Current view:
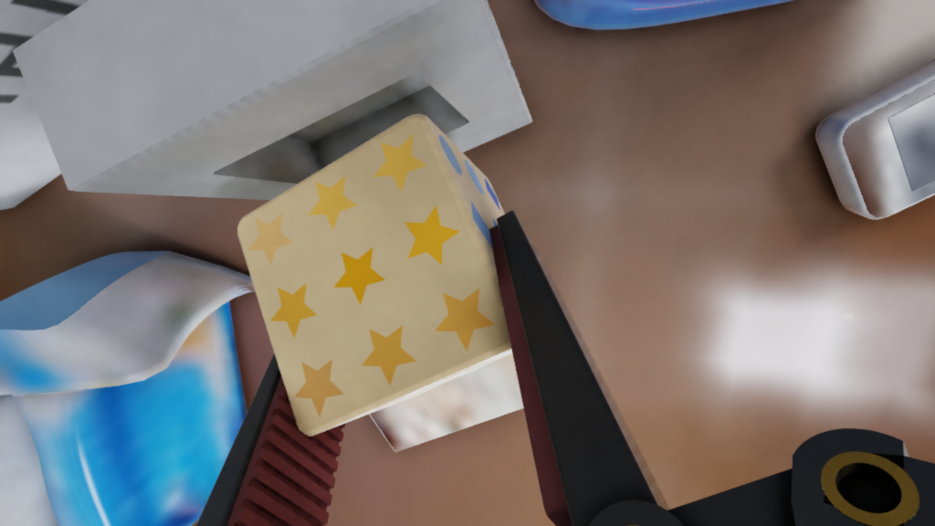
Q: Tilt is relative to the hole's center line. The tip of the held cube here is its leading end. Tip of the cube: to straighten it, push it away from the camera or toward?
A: Toward
